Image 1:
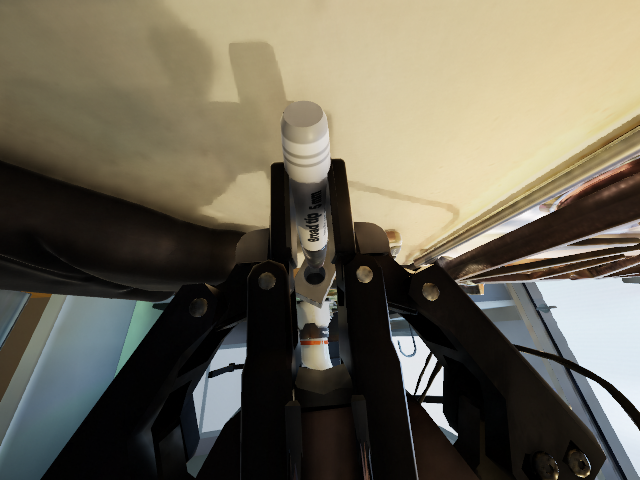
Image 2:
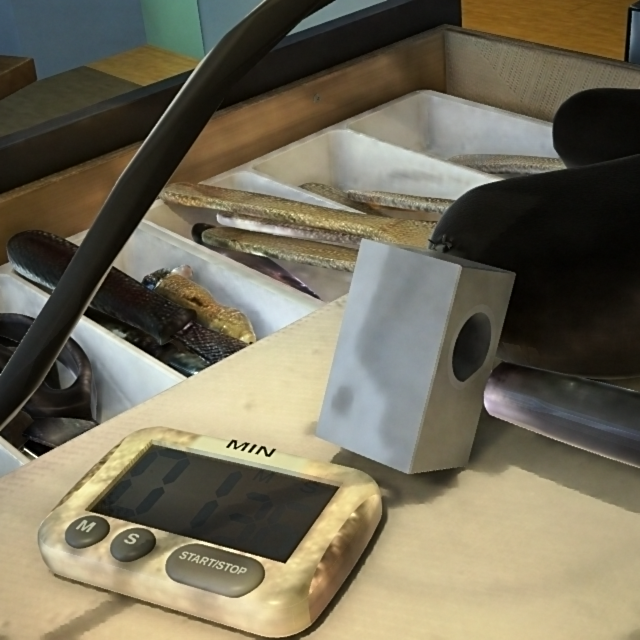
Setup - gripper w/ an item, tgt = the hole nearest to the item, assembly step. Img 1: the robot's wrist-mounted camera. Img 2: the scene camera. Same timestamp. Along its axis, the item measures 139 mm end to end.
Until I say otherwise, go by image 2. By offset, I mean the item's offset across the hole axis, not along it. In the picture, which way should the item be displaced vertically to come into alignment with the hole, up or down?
Up
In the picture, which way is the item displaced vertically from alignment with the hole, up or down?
Down
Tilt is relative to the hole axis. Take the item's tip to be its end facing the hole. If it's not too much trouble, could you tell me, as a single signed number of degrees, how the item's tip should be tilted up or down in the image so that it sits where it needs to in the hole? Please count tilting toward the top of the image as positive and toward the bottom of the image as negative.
+2°
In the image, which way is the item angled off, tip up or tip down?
Tip down
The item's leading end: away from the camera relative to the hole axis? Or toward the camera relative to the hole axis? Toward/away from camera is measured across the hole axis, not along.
away
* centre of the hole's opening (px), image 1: [314, 273]
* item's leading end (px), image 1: [315, 261]
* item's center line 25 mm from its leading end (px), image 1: [314, 251]
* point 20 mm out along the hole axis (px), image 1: [314, 267]
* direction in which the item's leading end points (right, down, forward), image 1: [0.01, 0.39, 0.92]
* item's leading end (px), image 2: [496, 387]
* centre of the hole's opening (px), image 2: [472, 347]
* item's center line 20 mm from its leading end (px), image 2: [561, 406]
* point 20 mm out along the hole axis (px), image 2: [534, 367]
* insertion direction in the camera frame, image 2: [-0.78, -0.26, 0.57]
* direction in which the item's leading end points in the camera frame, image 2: [-0.78, -0.22, 0.59]
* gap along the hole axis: 0.0090 m
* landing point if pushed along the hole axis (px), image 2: [469, 378]
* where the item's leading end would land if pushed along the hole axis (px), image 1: [315, 264]
